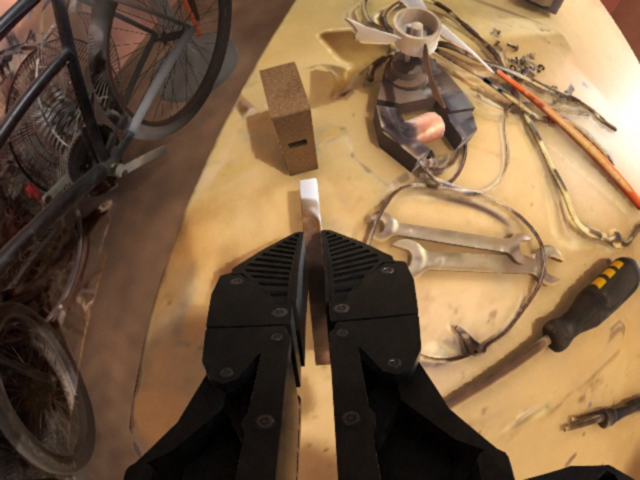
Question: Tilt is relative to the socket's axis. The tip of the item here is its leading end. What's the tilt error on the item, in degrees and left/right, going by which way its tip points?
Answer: 10° right
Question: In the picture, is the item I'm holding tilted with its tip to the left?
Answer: No
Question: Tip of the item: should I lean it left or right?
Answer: Left.
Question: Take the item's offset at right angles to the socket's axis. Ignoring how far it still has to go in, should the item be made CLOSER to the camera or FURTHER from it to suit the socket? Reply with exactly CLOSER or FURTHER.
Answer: CLOSER
